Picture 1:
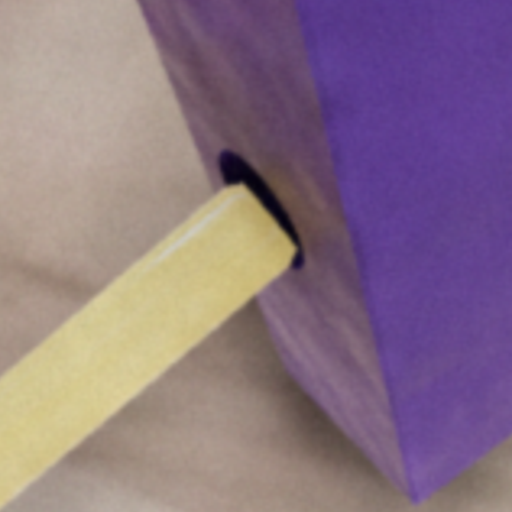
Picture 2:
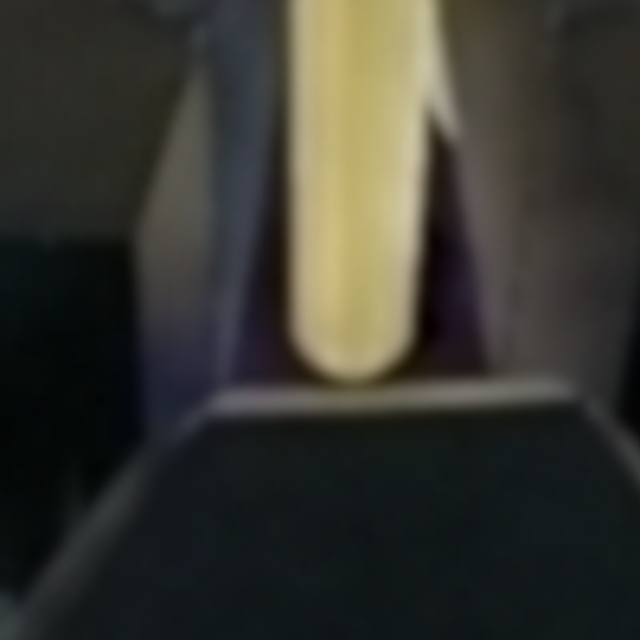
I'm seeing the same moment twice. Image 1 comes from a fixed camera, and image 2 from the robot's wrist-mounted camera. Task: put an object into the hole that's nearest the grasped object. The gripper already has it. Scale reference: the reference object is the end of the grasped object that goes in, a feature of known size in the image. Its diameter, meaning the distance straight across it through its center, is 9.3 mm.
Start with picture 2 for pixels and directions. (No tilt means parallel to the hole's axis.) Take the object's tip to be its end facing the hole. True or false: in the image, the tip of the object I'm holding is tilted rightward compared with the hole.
True

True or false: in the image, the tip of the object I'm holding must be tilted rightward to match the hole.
False

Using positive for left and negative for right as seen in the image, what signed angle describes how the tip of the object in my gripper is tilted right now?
-2.6°

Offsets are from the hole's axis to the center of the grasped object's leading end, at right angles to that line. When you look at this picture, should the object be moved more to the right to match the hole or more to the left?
right

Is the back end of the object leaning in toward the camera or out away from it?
away

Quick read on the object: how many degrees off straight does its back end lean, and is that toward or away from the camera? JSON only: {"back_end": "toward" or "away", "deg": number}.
{"back_end": "away", "deg": 15.0}

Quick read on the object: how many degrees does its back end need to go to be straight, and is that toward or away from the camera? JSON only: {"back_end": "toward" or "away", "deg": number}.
{"back_end": "toward", "deg": 15.0}

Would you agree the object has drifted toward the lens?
Yes

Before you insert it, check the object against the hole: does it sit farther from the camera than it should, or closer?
Closer
